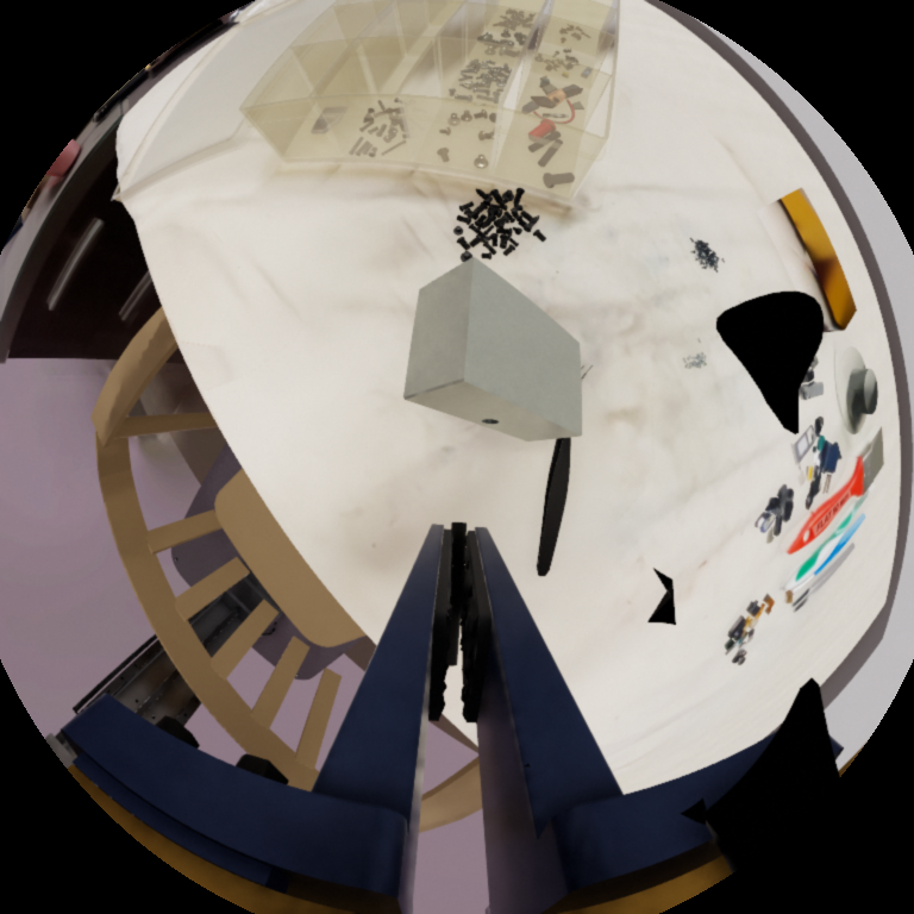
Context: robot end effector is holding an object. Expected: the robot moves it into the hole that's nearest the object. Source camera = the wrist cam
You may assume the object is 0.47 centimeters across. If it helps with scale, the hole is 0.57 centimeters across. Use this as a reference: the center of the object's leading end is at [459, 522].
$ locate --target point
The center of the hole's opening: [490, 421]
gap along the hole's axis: 33.5 mm
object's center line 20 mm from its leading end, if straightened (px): [453, 586]
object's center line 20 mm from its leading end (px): [455, 587]
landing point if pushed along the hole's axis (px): [467, 417]
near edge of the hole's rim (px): [490, 419]
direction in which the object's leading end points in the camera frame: [0.07, -0.97, 0.25]
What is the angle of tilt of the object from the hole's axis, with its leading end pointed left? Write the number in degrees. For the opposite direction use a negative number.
1
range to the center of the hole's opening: 11.4 cm
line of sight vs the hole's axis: 75°
